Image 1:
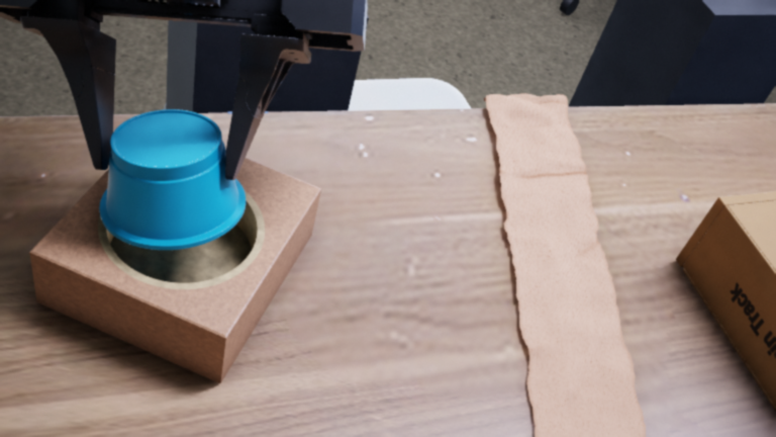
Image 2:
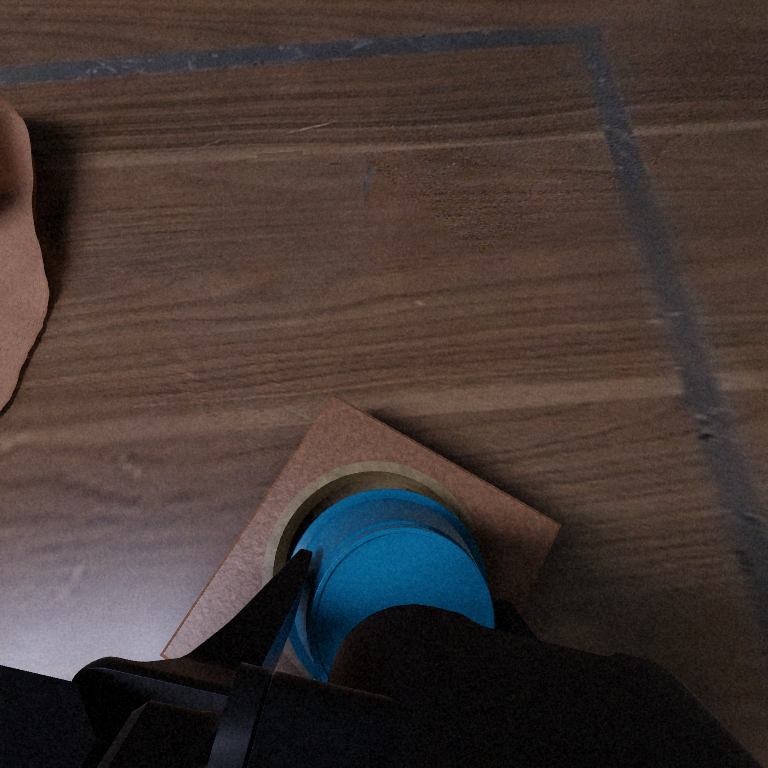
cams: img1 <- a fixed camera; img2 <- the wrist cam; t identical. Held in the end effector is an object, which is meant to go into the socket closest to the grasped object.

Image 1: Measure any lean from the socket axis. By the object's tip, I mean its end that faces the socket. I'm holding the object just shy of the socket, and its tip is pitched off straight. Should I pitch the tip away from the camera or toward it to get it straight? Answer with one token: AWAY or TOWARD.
AWAY

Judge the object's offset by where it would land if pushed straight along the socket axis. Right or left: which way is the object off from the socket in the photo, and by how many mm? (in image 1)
Left, 5.3 mm

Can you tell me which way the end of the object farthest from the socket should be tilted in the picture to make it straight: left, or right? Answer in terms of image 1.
Right

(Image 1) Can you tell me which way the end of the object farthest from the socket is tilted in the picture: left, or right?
Left

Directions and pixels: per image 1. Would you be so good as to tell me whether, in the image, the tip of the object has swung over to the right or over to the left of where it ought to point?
It has swung 7° over to the right.

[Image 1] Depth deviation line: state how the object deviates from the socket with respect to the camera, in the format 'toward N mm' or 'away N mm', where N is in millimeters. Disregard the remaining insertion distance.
away 7.1 mm

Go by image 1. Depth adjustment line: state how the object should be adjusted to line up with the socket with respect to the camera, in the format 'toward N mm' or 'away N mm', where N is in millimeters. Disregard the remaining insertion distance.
toward 7.1 mm
